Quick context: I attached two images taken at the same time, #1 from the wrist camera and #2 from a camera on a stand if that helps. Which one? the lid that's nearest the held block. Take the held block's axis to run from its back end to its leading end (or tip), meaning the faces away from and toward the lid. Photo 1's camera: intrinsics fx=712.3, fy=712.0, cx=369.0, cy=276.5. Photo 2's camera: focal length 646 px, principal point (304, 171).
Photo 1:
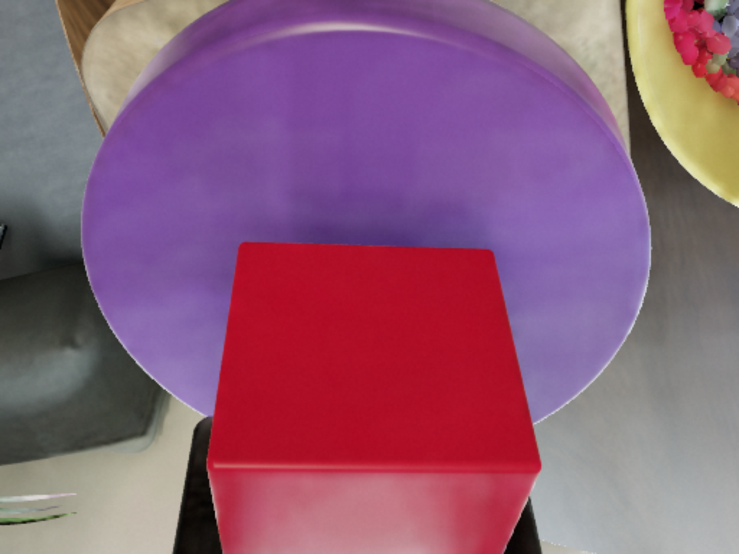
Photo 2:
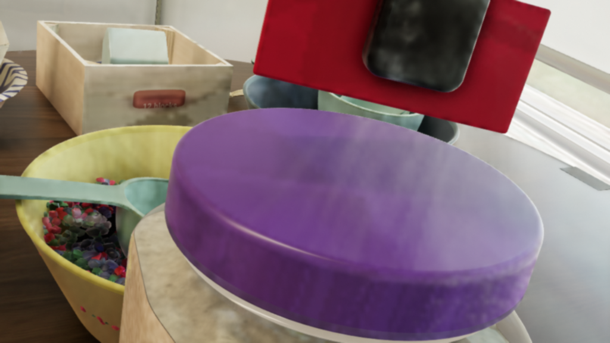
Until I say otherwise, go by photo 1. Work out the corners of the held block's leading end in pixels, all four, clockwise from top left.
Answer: (238, 238), (494, 244), (429, 498), (260, 498)
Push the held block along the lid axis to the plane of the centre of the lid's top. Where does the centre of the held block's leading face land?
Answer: (361, 292)
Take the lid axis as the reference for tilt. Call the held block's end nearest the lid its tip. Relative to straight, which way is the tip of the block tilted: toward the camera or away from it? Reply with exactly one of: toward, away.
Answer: toward
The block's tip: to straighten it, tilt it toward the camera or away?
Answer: Away, by 4°.
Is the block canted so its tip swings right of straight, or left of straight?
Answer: Left
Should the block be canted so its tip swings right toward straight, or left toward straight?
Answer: Right
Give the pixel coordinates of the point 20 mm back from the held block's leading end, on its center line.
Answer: (357, 531)
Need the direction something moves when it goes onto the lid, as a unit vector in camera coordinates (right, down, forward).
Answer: [0.04, -0.66, 0.75]
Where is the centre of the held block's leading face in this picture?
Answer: (354, 396)
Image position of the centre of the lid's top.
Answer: (363, 300)
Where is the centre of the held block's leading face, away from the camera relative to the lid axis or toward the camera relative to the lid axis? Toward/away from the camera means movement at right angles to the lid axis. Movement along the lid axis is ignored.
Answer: toward
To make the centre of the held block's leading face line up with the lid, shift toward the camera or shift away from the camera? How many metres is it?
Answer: away, 0.0017 m
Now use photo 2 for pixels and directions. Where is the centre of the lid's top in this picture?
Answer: (360, 171)
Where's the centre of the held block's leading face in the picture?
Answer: (373, 91)
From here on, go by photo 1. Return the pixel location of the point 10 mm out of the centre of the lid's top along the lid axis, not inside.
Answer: (361, 344)
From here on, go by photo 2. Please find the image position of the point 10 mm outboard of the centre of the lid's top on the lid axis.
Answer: (369, 135)
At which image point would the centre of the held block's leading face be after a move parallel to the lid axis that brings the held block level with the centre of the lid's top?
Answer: (354, 171)
